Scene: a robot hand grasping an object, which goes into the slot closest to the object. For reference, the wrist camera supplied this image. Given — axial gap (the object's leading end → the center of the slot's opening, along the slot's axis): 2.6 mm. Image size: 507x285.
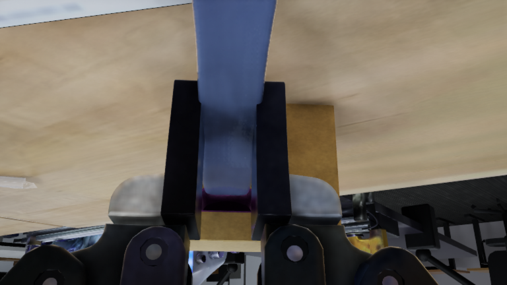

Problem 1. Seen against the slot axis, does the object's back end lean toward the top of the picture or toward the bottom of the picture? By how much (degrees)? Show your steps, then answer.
Leading end at (226, 192)
50 mm back along its center line: (228, 133)
If it were straight, that would be at (227, 152)
The difference has a component of 19.9 px toward the top of the picture
At about 3.19 px/mm, that's 19.9 / 3.19 = 6.2 mm
Its back end leans asin(6.2 / 50) = 7° that way, so its leading end points toward the bottom of the picture
Answer: Up, 7 degrees

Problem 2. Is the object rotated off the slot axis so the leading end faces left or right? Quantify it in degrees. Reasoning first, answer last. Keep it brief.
Leading end at (226, 192)
50 mm back along its center line: (228, 133)
If it were straight, that would be at (227, 152)
The difference has a component of 0.5 px right
At about 3.41 px/mm, that's 0.5 / 3.41 = 0.1 mm
Its back end leans asin(0.1 / 50) = 0° that way
Answer: 0 degrees

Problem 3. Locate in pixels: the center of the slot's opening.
(227, 197)

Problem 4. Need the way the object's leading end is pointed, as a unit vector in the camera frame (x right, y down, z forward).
[-0.07, 0.46, 0.88]

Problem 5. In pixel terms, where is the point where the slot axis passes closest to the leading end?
(227, 196)

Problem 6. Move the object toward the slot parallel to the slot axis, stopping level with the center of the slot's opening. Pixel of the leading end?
(226, 194)
